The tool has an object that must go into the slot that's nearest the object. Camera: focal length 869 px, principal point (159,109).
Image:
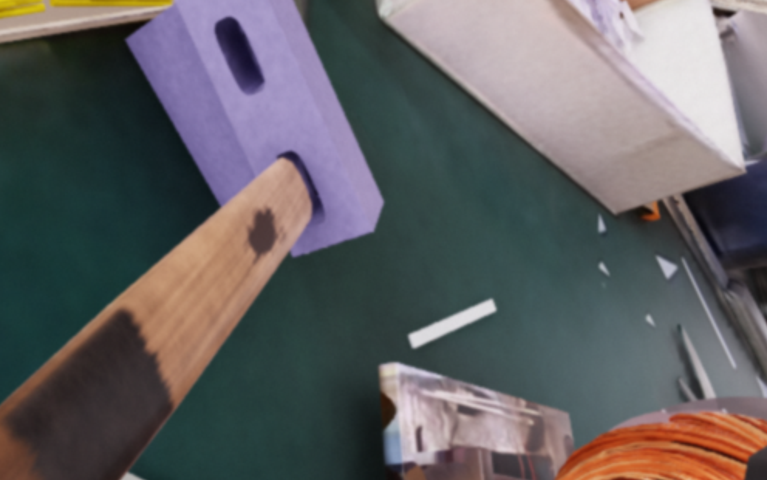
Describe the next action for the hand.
Swing the object's back end 8° to the right and 5° toward the top of the picture, pivoting on its leading end. Move the object 2.0 mm to the left and 6.0 mm toward the bottom of the picture. Then slide it straight in.

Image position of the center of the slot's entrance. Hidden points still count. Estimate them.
(300,189)

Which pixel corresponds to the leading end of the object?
(301,182)

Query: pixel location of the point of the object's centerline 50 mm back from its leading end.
(240,248)

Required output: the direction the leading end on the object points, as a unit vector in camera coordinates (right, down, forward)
[0.47, -0.30, 0.83]

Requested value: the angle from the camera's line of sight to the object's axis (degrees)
30°

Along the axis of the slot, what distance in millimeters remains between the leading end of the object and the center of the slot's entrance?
10.1 mm

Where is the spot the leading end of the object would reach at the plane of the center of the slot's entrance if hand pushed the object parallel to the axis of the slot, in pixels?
(307,172)

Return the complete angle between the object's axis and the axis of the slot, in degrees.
9°
